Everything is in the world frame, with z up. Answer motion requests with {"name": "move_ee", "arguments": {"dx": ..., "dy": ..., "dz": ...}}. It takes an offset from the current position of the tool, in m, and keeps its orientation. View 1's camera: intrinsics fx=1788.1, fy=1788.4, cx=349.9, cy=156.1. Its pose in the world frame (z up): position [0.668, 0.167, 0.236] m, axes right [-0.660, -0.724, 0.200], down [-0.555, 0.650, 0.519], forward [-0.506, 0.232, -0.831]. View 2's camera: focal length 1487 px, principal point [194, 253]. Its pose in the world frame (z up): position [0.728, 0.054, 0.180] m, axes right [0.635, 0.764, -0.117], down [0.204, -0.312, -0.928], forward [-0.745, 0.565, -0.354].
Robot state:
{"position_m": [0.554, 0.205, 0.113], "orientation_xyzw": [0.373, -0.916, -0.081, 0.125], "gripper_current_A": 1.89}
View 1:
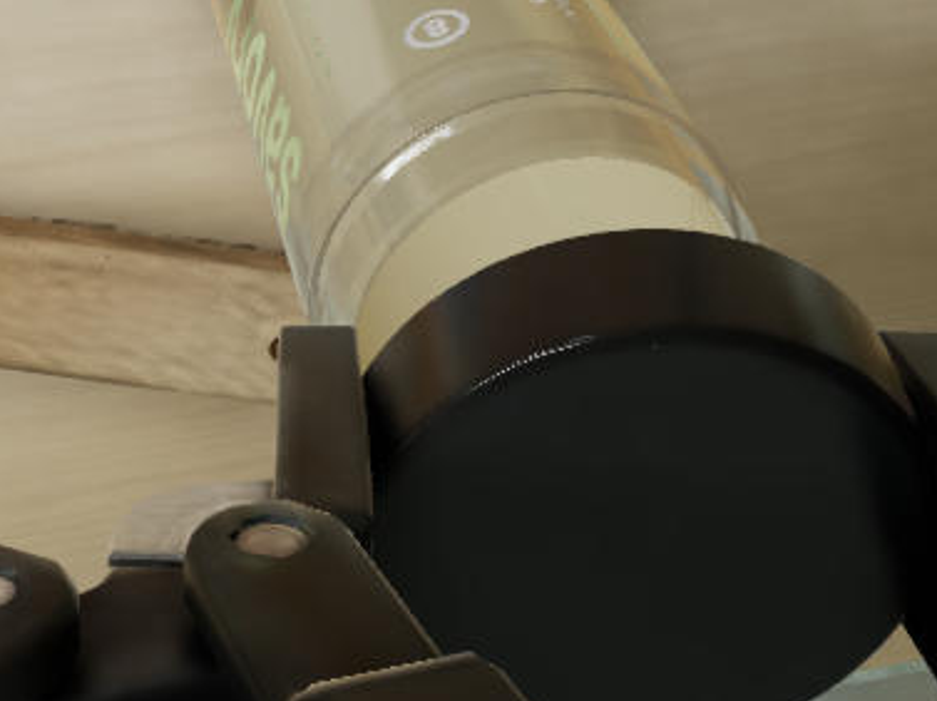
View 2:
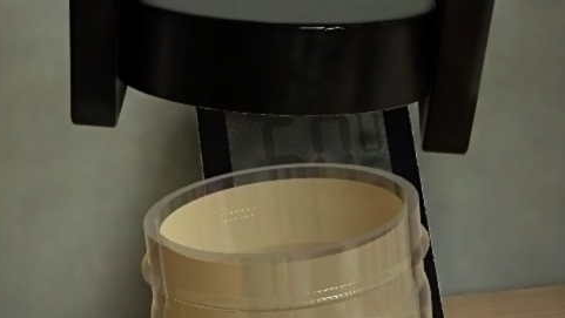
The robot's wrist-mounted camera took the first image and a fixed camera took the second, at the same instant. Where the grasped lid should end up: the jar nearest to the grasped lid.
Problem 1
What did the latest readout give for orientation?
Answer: [0.373, -0.916, -0.081, 0.125]
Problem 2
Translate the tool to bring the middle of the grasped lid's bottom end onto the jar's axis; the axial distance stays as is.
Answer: {"name": "move_ee", "arguments": {"dx": -0.004, "dy": 0.001, "dz": 0.000}}
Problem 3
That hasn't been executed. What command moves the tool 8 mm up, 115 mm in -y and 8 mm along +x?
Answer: {"name": "move_ee", "arguments": {"dx": 0.008, "dy": -0.115, "dz": 0.008}}
